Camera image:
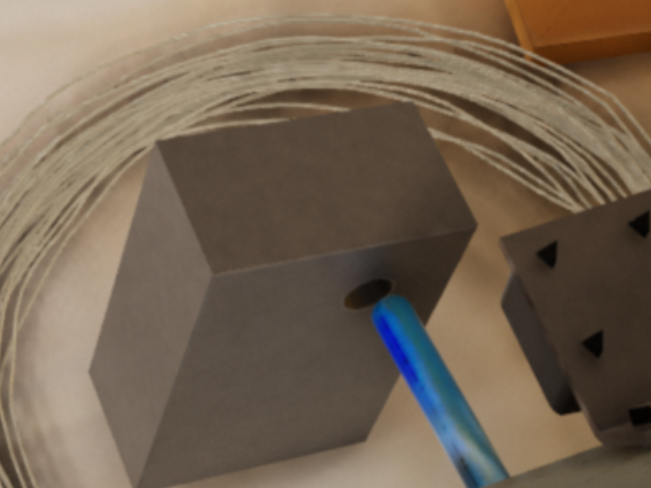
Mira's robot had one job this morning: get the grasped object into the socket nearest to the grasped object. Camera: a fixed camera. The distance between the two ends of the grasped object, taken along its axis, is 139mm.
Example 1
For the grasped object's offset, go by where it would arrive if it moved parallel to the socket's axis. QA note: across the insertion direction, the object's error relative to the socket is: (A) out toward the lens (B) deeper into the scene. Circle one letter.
B
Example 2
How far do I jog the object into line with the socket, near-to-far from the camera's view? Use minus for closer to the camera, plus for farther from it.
-1.2 mm
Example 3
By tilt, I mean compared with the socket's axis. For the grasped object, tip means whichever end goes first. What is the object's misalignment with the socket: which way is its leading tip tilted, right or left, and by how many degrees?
Left, 3 degrees
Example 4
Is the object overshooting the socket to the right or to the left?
right
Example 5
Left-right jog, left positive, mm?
2.7 mm
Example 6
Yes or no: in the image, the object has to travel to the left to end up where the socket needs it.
Yes
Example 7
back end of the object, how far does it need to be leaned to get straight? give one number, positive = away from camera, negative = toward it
+8°
